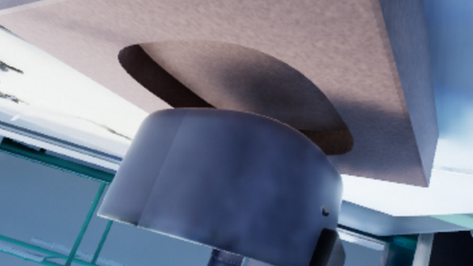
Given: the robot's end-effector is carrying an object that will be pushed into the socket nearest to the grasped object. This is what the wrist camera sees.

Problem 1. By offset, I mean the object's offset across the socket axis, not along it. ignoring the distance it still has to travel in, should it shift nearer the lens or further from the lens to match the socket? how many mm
nearer the lens, 13 mm

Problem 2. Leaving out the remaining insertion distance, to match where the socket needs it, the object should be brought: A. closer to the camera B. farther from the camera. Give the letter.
A

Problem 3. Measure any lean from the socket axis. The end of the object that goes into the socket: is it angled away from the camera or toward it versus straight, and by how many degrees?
Away from the camera, 4°

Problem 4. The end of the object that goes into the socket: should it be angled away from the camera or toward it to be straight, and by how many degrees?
Toward the camera, 4°

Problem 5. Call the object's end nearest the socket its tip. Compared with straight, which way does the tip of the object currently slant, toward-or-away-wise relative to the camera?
Away from the camera

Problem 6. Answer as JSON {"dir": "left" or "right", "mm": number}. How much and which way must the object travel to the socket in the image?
{"dir": "left", "mm": 9}

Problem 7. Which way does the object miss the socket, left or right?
right
